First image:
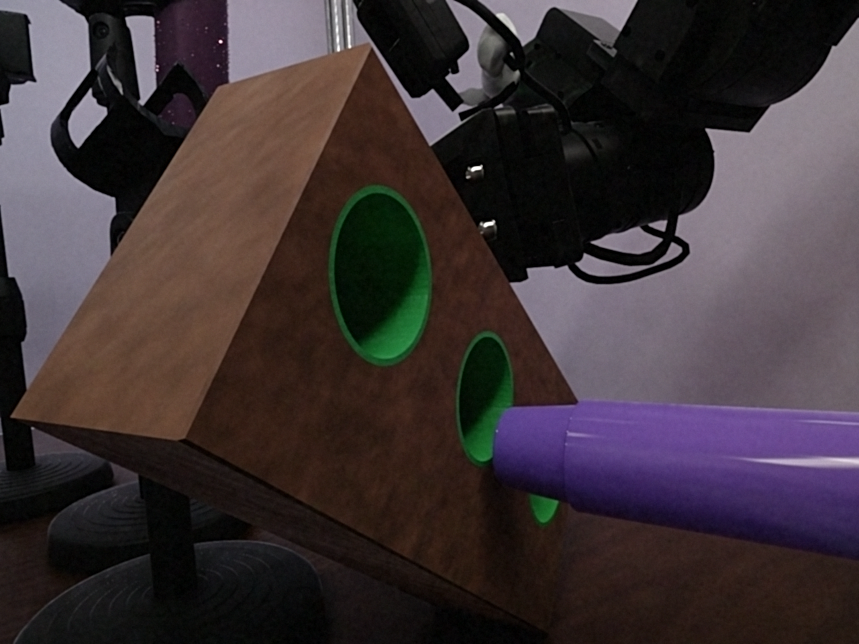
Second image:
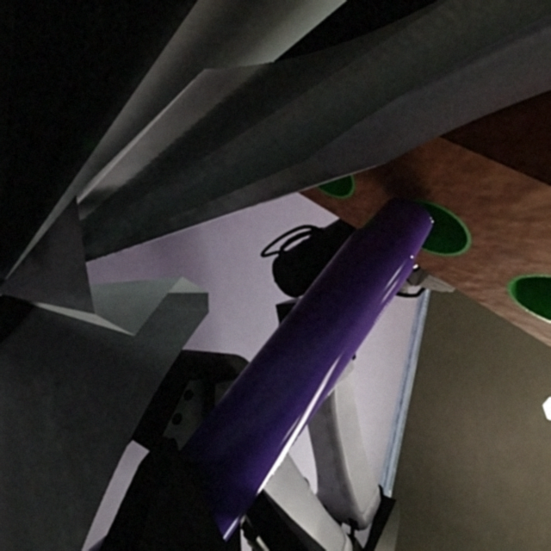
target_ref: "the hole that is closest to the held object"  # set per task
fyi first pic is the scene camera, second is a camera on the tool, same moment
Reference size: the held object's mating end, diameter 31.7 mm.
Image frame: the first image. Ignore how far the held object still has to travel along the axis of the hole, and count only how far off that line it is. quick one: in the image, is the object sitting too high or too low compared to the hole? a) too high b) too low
b

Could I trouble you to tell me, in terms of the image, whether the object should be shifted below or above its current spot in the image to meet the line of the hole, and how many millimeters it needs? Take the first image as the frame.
Above, 14.0 mm

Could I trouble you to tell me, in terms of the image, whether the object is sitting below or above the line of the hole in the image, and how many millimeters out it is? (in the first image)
Below, 14.0 mm

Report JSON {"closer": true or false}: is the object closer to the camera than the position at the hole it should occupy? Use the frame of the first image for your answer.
{"closer": false}
